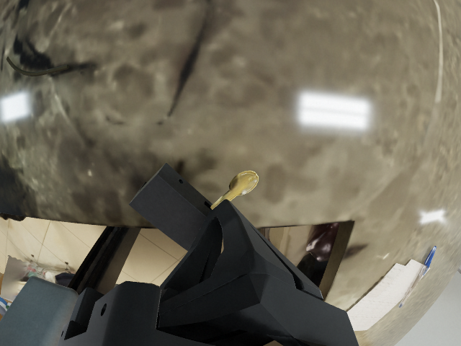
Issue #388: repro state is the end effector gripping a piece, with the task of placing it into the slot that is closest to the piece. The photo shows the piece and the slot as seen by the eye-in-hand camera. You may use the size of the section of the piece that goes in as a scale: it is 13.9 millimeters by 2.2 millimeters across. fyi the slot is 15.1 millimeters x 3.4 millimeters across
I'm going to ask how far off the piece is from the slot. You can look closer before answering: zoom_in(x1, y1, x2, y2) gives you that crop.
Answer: zoom_in(140, 140, 250, 250)
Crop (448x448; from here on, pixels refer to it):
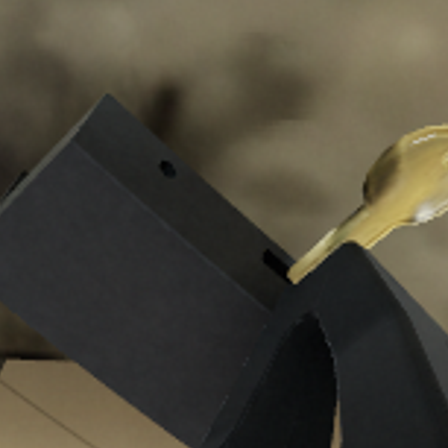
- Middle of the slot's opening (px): [296, 282]
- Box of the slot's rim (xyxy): [260, 246, 331, 317]
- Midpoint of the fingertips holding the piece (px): [326, 267]
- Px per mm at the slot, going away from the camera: 3.6
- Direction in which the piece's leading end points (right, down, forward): [-0.71, 0.65, 0.27]
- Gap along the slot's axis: 4.0 mm
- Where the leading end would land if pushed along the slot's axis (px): [282, 295]
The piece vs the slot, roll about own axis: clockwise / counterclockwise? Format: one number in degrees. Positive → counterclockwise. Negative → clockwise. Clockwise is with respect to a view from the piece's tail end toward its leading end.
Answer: 32.2
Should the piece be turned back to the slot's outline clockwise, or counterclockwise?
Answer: clockwise
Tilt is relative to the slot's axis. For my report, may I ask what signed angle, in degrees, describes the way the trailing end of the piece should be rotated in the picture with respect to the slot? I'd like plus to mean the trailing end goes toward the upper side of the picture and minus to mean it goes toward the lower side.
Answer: -5.9°
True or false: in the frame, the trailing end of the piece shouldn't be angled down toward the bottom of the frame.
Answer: False
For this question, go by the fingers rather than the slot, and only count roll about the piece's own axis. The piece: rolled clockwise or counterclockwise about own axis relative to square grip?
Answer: Counterclockwise
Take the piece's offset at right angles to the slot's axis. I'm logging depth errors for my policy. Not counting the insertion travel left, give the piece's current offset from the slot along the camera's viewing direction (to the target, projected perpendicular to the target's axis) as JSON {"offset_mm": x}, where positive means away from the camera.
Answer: {"offset_mm": -5.2}
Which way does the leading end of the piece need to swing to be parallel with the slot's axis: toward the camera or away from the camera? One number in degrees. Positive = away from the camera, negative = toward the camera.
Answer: 9.2
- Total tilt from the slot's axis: 10.9 degrees
